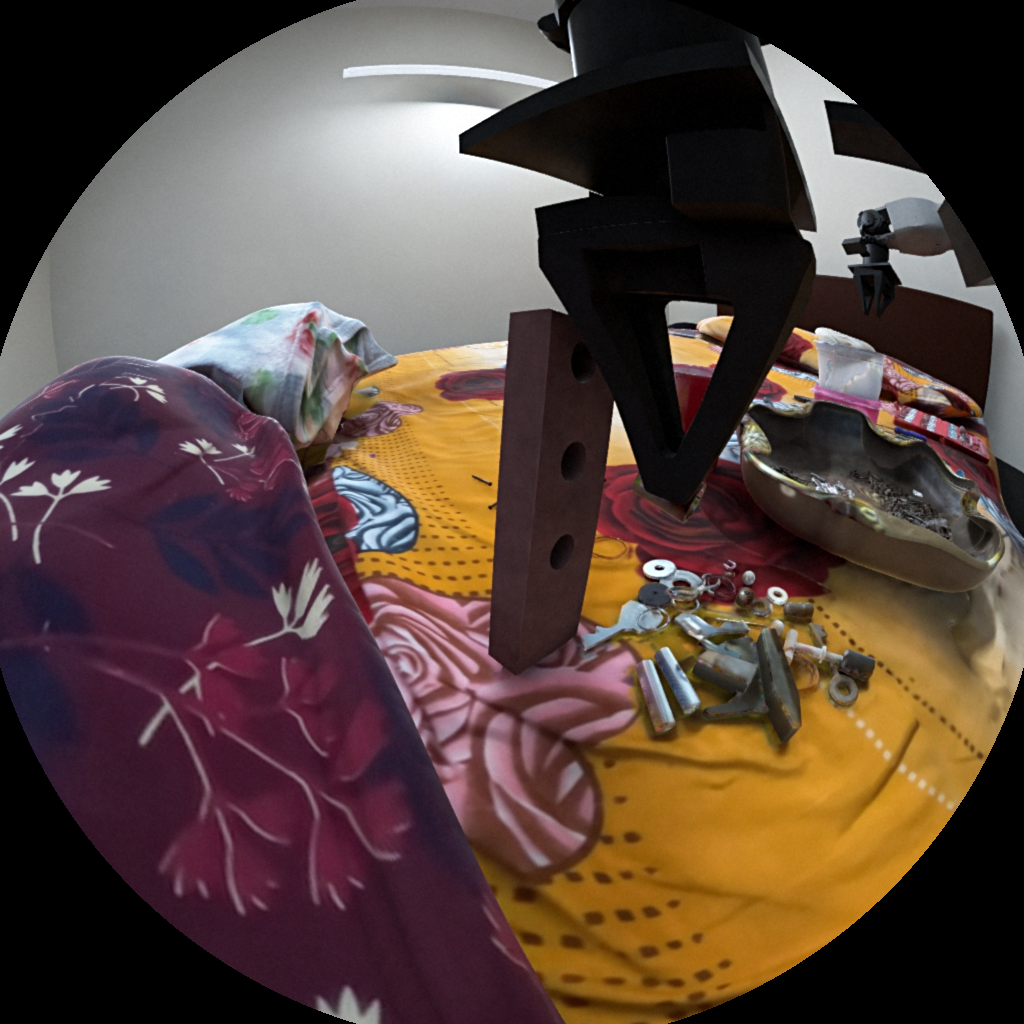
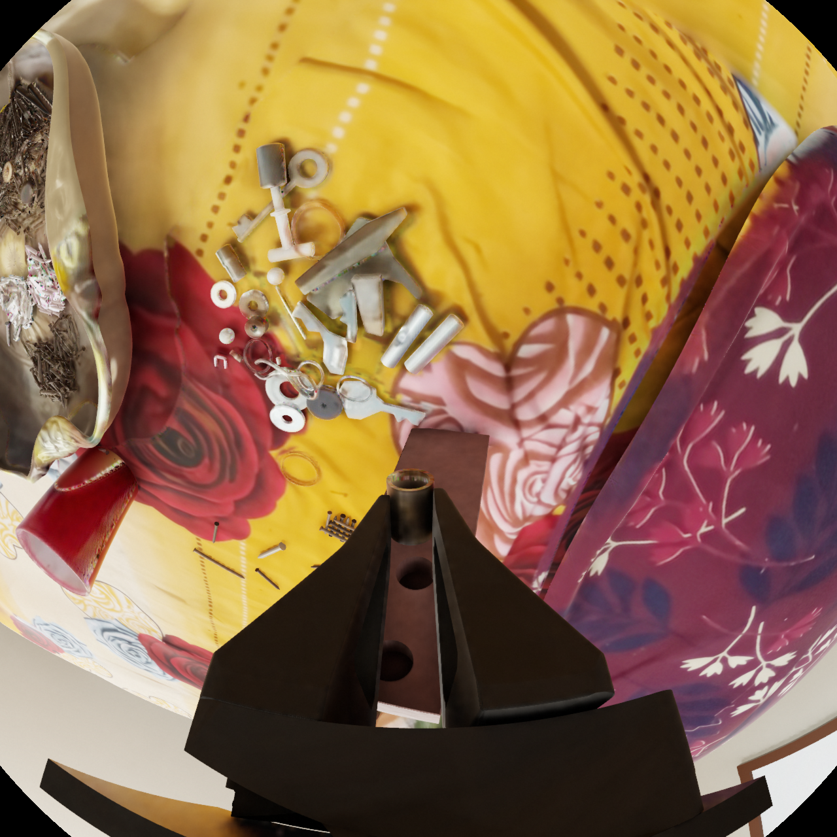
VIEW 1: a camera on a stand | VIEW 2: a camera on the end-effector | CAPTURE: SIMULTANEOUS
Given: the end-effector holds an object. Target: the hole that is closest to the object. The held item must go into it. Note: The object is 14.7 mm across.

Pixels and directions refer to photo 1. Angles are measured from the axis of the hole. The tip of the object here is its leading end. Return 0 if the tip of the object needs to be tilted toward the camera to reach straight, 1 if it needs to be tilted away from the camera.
1
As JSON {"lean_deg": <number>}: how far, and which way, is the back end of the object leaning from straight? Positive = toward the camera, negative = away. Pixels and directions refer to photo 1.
{"lean_deg": -7}
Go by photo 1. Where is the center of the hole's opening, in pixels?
(574, 461)
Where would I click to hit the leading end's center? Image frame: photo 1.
(644, 473)
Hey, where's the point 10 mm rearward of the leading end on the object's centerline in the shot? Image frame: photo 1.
(669, 488)
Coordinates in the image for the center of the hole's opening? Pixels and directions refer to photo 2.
(415, 572)
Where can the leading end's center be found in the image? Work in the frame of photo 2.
(412, 531)
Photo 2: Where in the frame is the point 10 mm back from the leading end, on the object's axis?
(411, 506)
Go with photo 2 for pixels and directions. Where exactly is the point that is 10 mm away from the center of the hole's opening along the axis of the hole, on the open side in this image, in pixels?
(415, 558)
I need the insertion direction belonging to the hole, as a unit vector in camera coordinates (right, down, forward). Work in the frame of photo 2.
[0.02, 0.82, 0.57]
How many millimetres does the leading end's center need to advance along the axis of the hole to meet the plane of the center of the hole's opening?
30.2 mm
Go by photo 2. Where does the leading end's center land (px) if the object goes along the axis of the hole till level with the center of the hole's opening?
(414, 578)
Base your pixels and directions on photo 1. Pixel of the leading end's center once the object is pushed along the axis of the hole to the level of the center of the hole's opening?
(574, 455)
